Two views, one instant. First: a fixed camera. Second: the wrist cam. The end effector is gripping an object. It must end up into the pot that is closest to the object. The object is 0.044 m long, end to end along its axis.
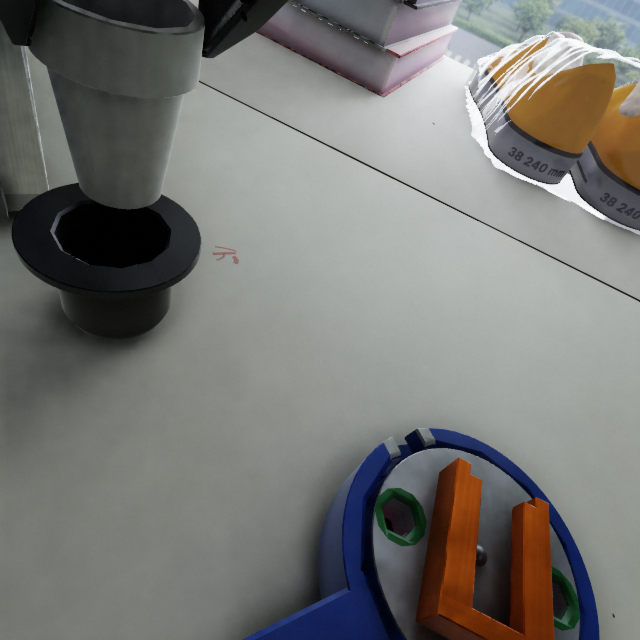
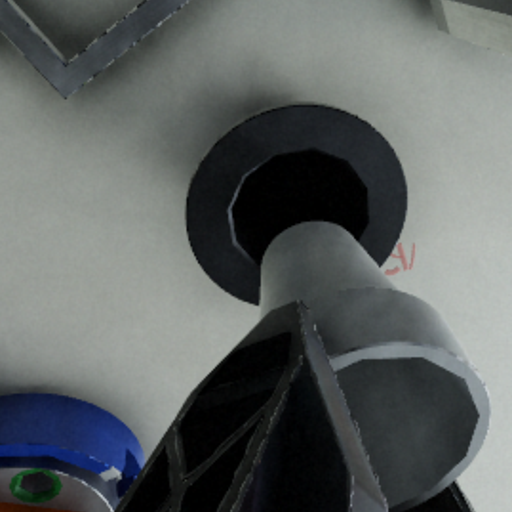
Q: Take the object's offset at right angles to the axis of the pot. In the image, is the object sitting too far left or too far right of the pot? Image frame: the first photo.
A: Right

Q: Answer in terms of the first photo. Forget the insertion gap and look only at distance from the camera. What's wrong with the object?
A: Too close to the camera.
